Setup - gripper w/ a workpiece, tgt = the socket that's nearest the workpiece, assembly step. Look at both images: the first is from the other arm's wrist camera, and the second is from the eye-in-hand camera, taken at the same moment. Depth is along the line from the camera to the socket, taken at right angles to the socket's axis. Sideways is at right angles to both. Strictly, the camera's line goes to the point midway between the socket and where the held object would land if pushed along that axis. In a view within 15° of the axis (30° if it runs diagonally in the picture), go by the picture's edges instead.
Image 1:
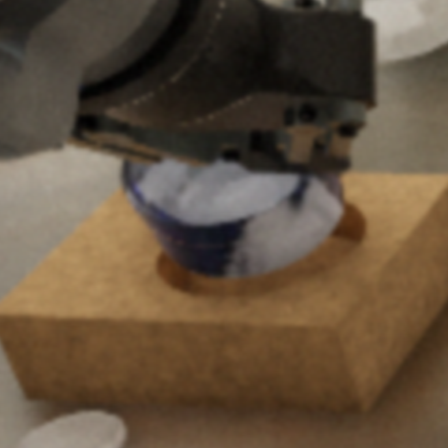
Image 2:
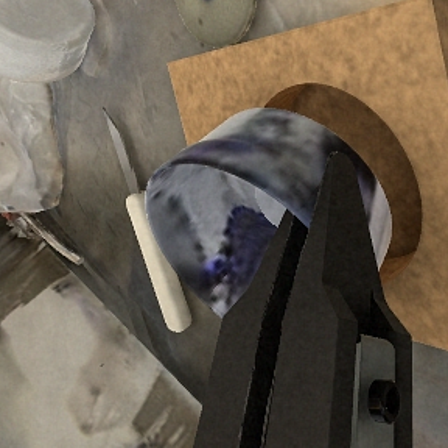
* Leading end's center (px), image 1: (253, 215)
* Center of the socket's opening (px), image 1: (262, 243)
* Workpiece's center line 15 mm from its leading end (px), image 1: (237, 183)
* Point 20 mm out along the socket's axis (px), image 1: (244, 190)
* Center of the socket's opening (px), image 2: (324, 186)
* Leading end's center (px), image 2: (299, 190)
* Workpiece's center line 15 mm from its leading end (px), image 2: (270, 228)
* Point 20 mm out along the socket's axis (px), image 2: (279, 216)
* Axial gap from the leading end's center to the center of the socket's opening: 9 mm
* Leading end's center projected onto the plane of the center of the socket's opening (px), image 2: (318, 178)
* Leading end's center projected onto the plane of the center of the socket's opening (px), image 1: (261, 239)
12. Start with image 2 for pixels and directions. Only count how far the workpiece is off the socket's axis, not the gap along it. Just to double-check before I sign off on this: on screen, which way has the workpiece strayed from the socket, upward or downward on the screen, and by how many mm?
Upward, 3 mm
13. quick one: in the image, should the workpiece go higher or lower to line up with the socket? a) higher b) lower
b
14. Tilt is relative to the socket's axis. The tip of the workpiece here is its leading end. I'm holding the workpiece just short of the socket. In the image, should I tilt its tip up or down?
Down
